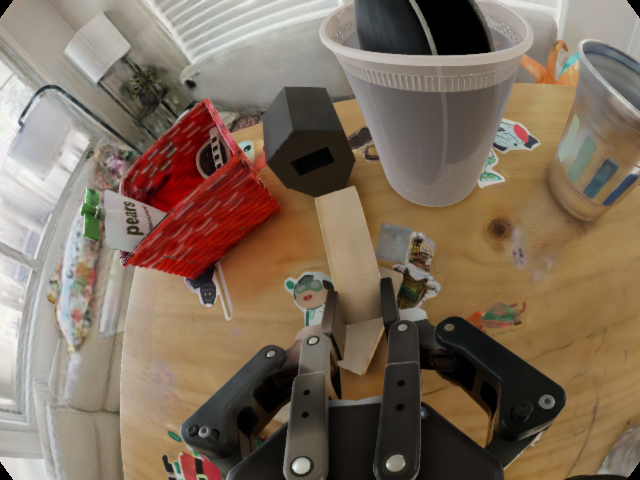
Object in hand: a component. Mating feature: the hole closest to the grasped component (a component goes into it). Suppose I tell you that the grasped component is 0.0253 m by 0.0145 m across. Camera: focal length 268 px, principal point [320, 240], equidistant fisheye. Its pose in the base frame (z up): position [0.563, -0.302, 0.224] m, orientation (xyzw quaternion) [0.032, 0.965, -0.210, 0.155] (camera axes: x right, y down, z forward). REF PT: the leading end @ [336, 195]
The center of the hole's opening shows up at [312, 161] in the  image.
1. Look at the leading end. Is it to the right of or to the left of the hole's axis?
right
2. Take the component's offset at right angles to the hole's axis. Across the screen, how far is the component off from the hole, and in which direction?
9.1 mm to the right
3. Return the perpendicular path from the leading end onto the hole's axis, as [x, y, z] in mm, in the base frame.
[8.5, 1.8, 3.1]
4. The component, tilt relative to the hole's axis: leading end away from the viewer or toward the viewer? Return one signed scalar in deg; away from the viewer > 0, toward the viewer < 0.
-12
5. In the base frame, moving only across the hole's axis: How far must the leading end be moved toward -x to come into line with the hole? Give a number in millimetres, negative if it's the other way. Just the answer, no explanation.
-8.5
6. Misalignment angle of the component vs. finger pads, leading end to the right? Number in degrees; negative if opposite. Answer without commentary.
-4
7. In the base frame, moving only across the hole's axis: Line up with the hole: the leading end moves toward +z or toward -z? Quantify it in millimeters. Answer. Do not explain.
+z, 3.1 mm
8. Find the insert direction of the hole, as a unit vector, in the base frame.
[0.20, -0.98, 0.00]
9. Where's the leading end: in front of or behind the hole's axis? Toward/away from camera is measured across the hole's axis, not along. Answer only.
behind
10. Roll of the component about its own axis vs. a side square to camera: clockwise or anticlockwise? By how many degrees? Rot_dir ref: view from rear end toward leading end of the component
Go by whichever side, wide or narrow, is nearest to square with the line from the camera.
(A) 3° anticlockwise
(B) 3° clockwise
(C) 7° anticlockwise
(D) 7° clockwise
C
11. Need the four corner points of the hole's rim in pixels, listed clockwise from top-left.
[289, 162], [327, 146], [335, 161], [299, 176]
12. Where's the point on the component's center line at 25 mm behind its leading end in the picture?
[346, 233]
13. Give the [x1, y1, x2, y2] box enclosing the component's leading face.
[313, 185, 358, 205]
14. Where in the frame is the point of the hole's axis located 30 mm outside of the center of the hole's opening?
[321, 196]
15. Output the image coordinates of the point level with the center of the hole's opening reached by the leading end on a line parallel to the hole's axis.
[326, 160]
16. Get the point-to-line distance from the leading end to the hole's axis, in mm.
9.2 mm
